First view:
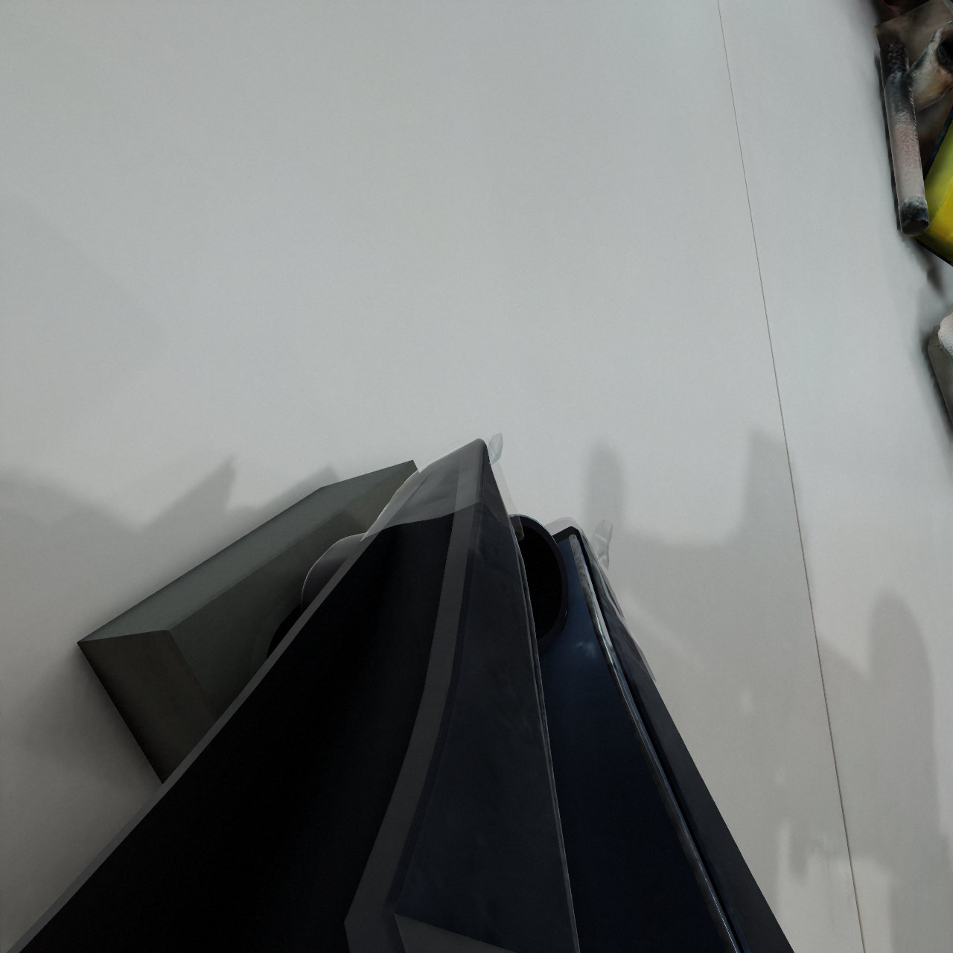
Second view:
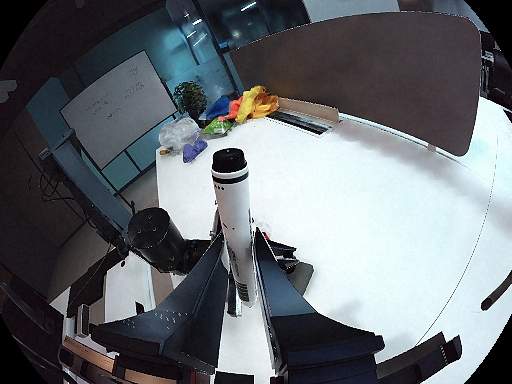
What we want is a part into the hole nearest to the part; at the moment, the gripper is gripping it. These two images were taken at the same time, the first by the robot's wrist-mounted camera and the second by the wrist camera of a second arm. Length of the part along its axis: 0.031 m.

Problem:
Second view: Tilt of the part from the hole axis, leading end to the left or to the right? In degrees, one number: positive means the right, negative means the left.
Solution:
0
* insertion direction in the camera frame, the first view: [-0.73, 0.19, 0.66]
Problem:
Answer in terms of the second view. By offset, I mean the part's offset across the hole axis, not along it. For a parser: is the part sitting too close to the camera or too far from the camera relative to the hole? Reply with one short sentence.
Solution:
It is too far from the camera.
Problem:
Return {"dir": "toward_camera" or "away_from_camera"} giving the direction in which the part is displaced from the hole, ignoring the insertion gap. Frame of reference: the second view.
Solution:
{"dir": "away_from_camera"}
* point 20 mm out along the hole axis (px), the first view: x=427, y=656
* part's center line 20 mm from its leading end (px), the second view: x=289, y=257
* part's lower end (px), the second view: x=292, y=263
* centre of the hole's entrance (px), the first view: x=325, y=663
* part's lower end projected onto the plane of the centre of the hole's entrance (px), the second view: x=293, y=264
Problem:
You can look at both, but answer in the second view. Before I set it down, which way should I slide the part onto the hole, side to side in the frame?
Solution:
Left
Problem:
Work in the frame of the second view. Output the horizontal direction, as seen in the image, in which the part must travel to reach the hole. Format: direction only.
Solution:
left
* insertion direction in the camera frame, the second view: [0.35, 0.69, 0.63]
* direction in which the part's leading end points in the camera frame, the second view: [0.35, 0.69, 0.63]
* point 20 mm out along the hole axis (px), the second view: x=287, y=263
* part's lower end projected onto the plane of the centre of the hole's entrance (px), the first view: x=316, y=605
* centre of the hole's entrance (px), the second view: x=289, y=268
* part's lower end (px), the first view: x=347, y=600
